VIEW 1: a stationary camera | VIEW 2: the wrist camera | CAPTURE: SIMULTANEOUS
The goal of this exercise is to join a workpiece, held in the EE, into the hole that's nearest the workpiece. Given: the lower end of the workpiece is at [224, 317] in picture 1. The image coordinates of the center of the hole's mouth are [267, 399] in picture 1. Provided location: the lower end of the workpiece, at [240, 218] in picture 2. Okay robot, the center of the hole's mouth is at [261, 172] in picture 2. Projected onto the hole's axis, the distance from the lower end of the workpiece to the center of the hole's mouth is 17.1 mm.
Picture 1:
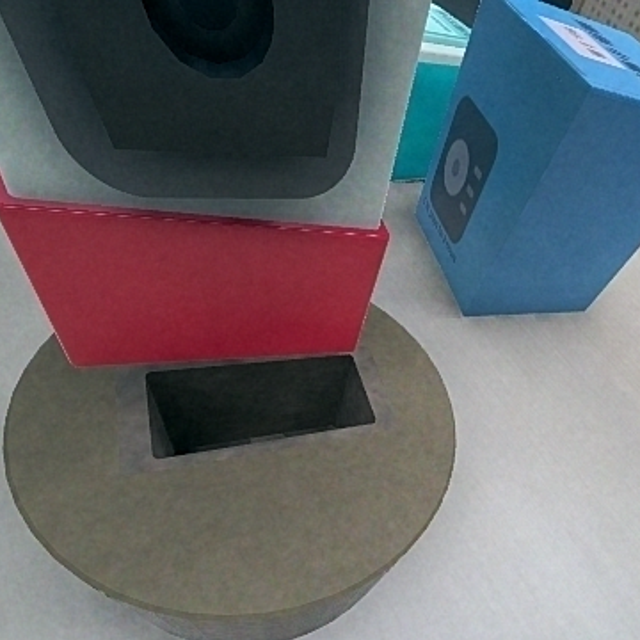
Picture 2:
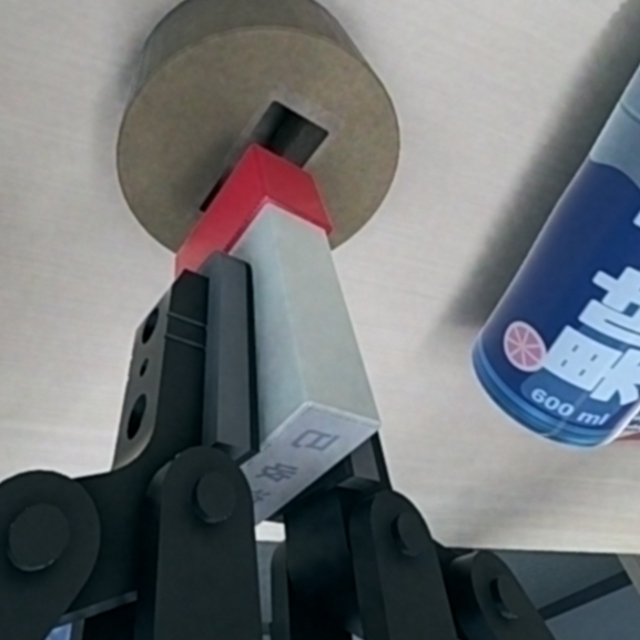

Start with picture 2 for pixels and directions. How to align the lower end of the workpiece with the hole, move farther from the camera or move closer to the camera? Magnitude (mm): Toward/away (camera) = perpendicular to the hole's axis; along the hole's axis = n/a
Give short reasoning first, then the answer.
Picture 2: leading end at [240, 218], hole at [261, 172]
Picture 1: leading end at [224, 317], hole at [267, 399]
Let g be the gap along the axis, d the offset away from picture 2's camera, and s the offset to the right in picture 2
s ≈ -7.0 mm
In picture 2 it looks 10.1 mm out along the axis: 0.55 g + 0.84 d + 0.04 s = 10.1
In picture 1 it looks 12.6 mm out along the axis: 0.57 g - 0.63 d - 0.52 s = 12.6
Solving: g = 17.0 mm, d = 1.2 mm
So: closer, 1.2 mm
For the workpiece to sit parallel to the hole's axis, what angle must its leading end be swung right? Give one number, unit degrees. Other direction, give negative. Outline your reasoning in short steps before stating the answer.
Leading end at [240, 218]
50 mm back along its center line: [265, 388]
If it were straight, that would be at [260, 396]
The difference has a component of 6.5 px right
At about 5.86 px/mm, that's 6.5 / 5.86 = 1.1 mm
Its tail end leans asin(1.1 / 50) = 1° that way, so its leading end points left
So: 1
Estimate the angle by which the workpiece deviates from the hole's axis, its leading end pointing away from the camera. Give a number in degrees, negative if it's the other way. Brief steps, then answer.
If it were straight, the workpiece would be seen about 38° from end-on
It's seen about 36° from end-on
Its tail end leans 38 - 36 = 2° closer to the camera, so its leading end points farther from the camera
So: 2
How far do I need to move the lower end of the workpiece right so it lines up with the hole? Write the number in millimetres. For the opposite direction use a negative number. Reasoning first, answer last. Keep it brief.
Leading end at [240, 218], hole at [261, 172]
Gap along the axis ≈ 17.1 mm
Pushed straight in, it lands at [236, 180]
Its miss has a component of 25.6 px left
Scale that way ≈ 3.65 px/mm
Offset = 25.6 / 3.65 = 7.0 mm
So: 7.0
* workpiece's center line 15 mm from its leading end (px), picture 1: [220, 230]
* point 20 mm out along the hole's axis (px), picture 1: [267, 323]
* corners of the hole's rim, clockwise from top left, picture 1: [144, 372], [351, 354], [377, 422], [152, 460]
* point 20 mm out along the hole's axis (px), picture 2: [269, 217]
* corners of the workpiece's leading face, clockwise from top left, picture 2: [252, 141], [313, 175], [230, 280], [173, 258]
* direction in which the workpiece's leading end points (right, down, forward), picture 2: [-0.11, -0.61, 0.79]
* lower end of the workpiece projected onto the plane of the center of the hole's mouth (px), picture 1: [232, 383]
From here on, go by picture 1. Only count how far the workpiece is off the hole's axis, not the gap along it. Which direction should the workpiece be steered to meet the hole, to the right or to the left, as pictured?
It should be steered to the right.
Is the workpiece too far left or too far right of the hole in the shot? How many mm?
Left, 6.0 mm
